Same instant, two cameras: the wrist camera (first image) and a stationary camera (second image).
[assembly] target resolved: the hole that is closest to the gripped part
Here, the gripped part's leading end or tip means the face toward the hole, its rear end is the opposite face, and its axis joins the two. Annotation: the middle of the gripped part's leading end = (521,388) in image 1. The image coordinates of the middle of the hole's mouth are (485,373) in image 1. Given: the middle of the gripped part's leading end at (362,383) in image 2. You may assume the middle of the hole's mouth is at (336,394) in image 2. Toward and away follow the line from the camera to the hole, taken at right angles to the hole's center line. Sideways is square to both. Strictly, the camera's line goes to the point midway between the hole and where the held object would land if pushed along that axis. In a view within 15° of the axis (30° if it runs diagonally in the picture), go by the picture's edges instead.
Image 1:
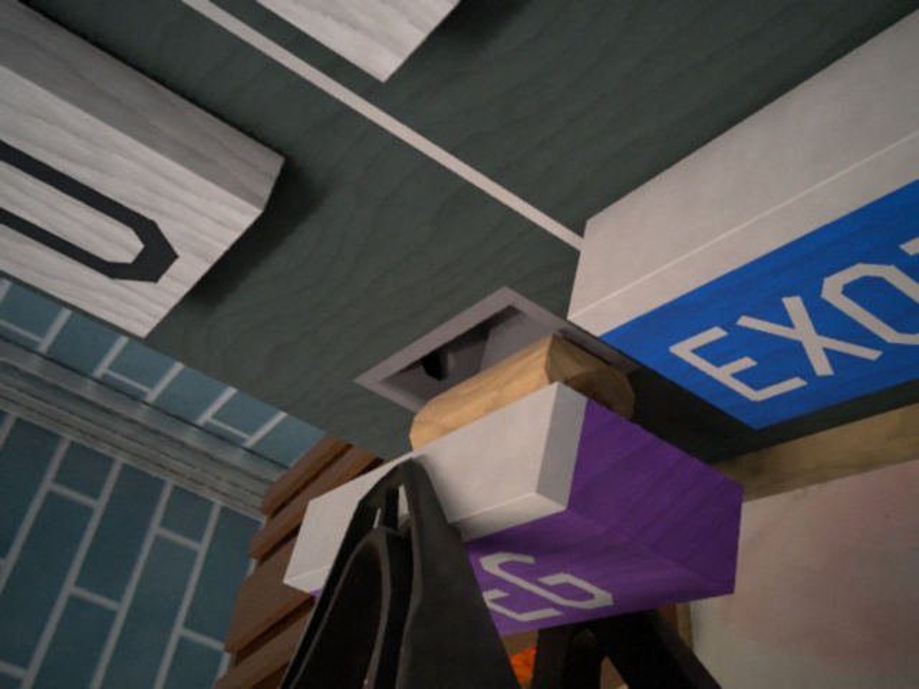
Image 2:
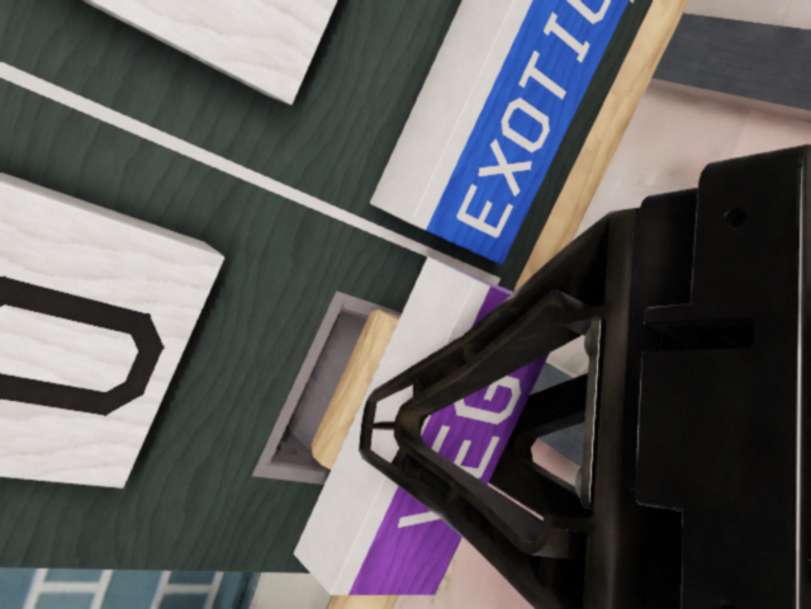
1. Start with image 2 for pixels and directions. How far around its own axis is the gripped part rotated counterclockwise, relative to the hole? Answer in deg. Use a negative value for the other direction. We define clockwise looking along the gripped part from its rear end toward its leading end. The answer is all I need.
0.2
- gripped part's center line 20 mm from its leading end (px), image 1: (497,493)
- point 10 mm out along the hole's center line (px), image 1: (473,424)
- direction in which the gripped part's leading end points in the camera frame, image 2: [-0.60, -0.35, 0.72]
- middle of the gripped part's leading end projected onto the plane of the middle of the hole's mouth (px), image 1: (523,377)
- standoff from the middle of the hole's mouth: 0.2 cm
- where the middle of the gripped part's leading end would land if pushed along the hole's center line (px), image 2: (357,379)

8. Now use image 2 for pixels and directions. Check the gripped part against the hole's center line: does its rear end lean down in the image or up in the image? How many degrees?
0.6 degrees up

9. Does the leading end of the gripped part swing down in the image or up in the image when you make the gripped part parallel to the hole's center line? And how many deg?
0.6 degrees up
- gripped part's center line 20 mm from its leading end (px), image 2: (410,418)
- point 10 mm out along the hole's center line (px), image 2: (358,412)
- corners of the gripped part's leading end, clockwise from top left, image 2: (370,307), (415,322), (355,454), (308,446)

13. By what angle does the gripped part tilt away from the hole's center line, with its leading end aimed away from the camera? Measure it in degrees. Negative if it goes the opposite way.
0.9
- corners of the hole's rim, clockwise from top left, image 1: (379,383), (509,306), (608,363), (466,427)
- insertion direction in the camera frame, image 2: [-0.60, -0.36, 0.71]

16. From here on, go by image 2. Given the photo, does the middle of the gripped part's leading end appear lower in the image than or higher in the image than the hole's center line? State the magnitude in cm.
0.6 cm higher

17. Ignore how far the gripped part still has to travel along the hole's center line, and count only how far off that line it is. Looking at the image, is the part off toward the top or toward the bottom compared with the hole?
It's off toward the top of the image.
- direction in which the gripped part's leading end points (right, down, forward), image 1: [0.22, -0.83, 0.51]

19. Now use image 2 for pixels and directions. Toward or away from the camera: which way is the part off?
Away from the camera

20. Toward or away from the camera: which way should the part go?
Toward the camera

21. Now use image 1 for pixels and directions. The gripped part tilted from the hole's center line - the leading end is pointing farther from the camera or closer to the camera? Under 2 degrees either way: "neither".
neither
